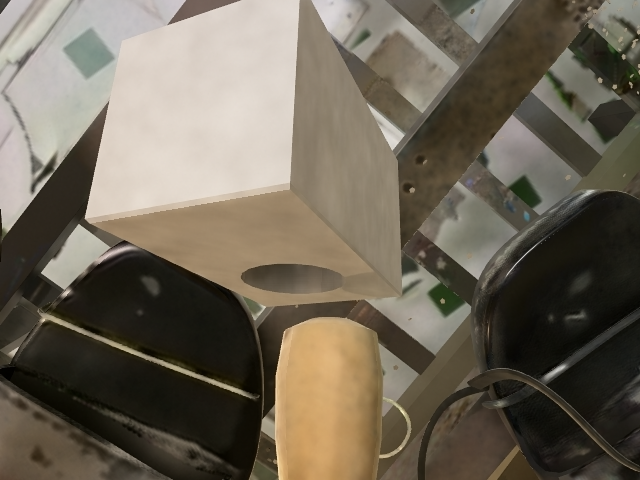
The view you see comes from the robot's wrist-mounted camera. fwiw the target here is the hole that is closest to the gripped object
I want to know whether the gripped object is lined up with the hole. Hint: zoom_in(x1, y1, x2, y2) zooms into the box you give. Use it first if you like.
zoom_in(180, 170, 490, 480)
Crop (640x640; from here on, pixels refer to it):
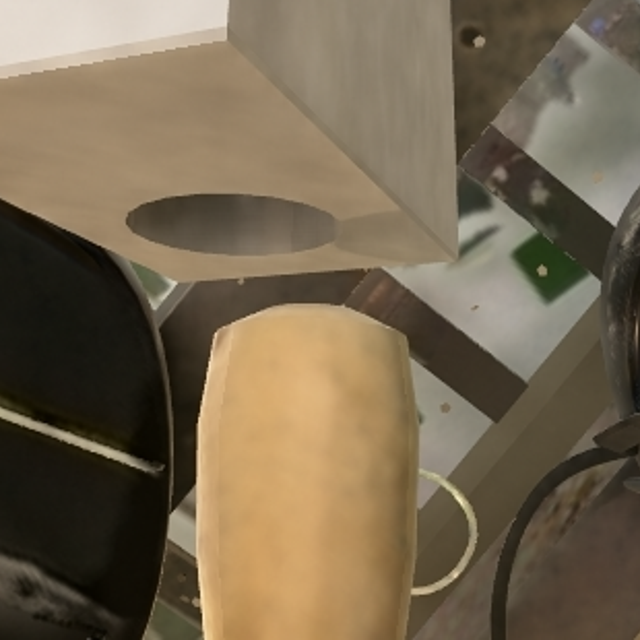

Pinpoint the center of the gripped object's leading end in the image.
(311, 313)

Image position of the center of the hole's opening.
(234, 227)

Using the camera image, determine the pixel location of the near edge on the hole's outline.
(231, 193)

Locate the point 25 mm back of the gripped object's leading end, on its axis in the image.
(305, 571)

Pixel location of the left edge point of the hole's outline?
(125, 224)

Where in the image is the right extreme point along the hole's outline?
(343, 230)

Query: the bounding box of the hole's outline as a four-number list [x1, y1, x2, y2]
[126, 193, 342, 255]

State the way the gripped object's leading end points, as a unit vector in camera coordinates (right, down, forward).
[0.03, -0.93, 0.36]

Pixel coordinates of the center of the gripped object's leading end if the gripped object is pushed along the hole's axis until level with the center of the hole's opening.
(313, 222)

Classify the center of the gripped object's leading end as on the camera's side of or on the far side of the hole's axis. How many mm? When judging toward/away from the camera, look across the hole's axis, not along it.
camera's side, 3.0 mm

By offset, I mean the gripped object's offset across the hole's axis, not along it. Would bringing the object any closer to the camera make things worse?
Yes

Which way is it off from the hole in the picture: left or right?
Right

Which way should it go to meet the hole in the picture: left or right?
Left

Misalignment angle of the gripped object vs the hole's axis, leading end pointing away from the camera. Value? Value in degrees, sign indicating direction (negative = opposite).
0

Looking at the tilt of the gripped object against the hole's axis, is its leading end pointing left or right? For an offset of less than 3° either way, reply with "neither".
neither

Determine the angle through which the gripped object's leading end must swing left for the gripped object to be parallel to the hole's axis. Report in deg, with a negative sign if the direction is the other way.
0
